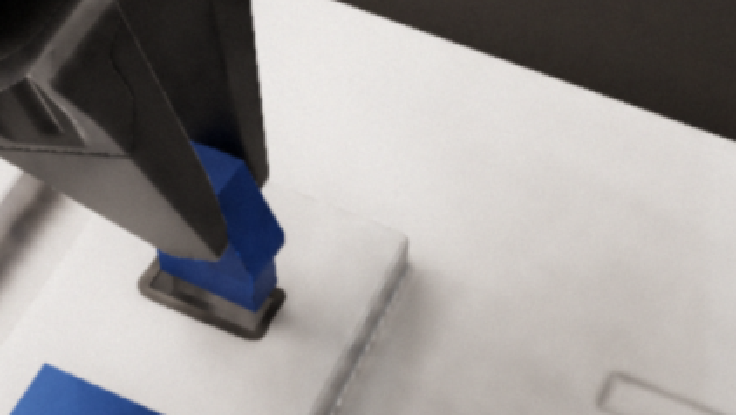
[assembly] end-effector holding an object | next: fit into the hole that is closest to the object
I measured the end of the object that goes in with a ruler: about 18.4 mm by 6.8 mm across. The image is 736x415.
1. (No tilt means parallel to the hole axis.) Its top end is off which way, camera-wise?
Away from the camera.

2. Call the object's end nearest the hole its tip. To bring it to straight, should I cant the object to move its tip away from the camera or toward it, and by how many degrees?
Tip away from the camera, 3°

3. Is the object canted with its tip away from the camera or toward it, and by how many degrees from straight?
Tip toward the camera, 3°

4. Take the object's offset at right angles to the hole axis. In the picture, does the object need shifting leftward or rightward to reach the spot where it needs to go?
It needs shifting leftward.

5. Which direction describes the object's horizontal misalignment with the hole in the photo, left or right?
Right

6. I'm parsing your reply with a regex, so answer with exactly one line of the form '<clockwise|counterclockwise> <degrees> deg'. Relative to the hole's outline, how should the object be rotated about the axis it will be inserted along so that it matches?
counterclockwise 5 deg

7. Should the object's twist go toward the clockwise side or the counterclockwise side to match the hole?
counterclockwise

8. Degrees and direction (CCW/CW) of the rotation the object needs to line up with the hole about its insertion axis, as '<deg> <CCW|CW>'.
5 CCW

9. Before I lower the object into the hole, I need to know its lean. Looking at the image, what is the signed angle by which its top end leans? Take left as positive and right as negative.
4°

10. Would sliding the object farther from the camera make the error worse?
Yes
